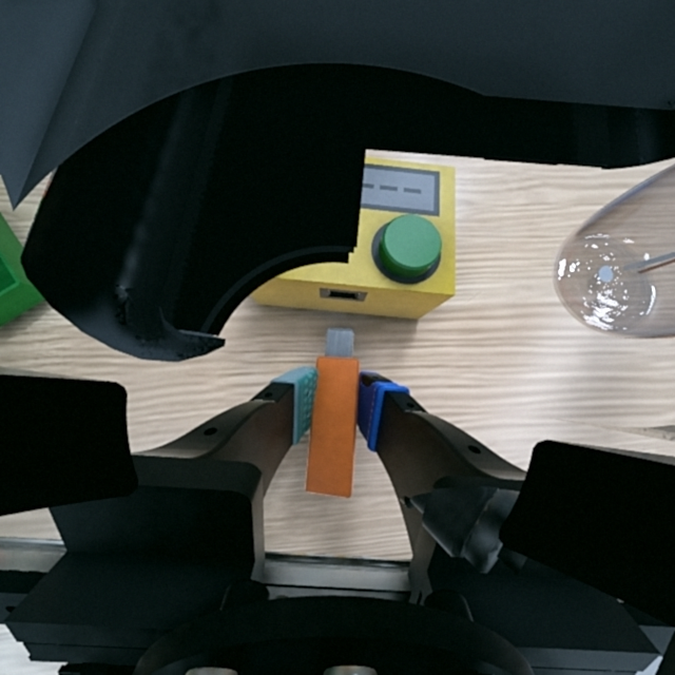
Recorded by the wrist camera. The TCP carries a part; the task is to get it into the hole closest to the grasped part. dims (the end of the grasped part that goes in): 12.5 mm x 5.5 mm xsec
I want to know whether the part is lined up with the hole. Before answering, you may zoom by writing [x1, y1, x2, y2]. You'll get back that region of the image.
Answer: [250, 260, 450, 460]
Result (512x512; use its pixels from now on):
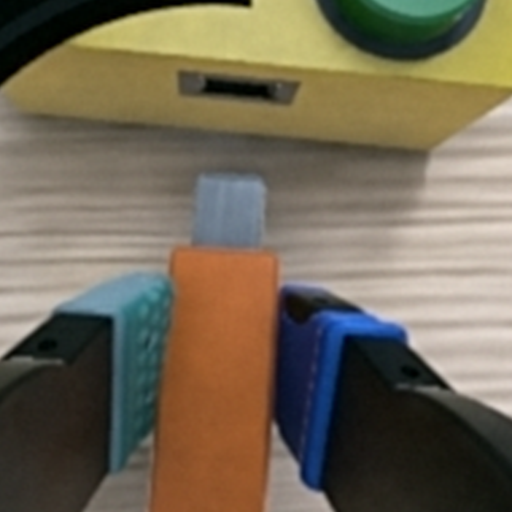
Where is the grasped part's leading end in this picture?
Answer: (232, 176)
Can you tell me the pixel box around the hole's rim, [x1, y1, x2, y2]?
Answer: [200, 78, 275, 98]
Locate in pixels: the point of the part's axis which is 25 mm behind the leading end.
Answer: (222, 311)
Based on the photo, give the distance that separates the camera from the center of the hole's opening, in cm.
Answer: 12.8 cm
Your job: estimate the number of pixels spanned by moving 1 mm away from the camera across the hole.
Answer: 1.7
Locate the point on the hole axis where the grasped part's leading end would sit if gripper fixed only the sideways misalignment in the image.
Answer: (229, 181)
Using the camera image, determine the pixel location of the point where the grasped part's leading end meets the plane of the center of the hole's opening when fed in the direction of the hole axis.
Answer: (239, 81)
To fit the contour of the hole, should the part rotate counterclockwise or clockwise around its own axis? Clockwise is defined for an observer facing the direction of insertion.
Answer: clockwise
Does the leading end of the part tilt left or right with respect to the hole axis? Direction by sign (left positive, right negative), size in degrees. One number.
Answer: 0
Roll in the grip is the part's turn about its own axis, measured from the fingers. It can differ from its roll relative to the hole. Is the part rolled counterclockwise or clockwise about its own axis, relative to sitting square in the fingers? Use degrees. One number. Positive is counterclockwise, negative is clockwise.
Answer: 10
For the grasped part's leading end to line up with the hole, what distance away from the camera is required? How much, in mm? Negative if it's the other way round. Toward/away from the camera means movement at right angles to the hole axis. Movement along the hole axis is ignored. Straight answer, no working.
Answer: 4.5
